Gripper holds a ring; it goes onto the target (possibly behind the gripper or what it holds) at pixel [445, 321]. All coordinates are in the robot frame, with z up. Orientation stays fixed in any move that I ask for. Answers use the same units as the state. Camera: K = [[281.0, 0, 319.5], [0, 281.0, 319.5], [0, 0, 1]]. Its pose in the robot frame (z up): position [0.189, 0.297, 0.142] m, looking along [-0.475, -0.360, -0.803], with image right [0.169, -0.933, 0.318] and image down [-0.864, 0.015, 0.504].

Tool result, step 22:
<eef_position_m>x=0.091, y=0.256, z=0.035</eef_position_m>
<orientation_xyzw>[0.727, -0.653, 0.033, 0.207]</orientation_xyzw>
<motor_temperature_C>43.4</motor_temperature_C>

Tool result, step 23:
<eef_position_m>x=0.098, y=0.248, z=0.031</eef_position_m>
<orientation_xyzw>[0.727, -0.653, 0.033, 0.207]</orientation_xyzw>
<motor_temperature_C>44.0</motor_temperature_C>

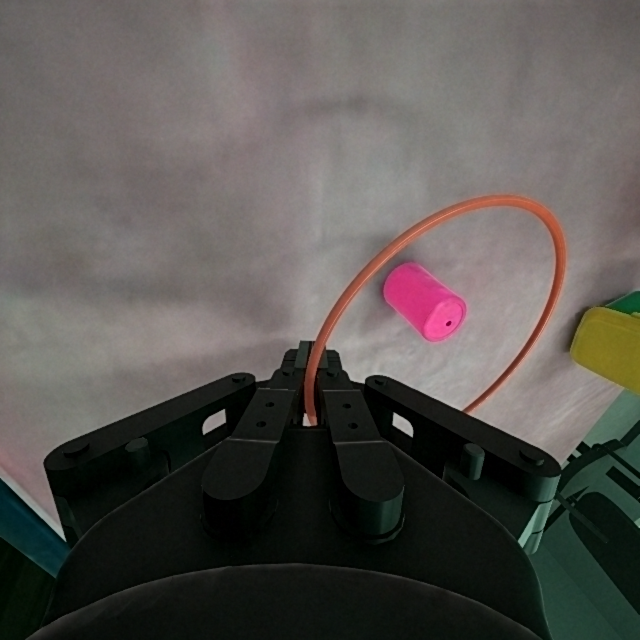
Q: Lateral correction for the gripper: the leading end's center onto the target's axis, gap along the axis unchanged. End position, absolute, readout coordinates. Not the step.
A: x=0.108, y=0.239, z=0.031

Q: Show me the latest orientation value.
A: [0.727, -0.653, 0.033, 0.207]
